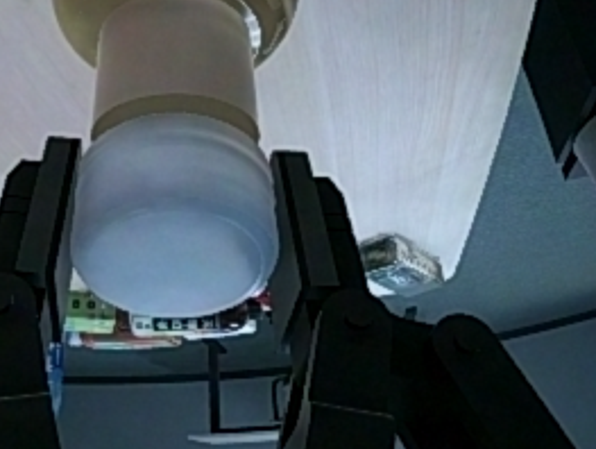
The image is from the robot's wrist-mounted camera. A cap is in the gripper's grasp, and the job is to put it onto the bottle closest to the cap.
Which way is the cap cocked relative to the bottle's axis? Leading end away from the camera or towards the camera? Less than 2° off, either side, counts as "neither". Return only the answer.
Away

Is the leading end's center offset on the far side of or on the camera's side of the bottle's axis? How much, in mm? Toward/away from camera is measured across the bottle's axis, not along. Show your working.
Leading end at (174, 187), bottle at (175, 141)
Gap along the axis ≈ 8.1 mm
Pushed straight on, it lands at (174, 154)
Its miss has a component of 13.0 px away from the camera
Scale that way ≈ 2.31 px/mm
Offset = 13.0 / 2.31 = 5.6 mm
Answer: 5.6 mm to the far side

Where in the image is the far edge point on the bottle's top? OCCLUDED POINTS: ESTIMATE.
(175, 179)

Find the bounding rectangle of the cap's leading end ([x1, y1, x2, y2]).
[75, 111, 272, 249]

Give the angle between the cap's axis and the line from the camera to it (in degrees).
46
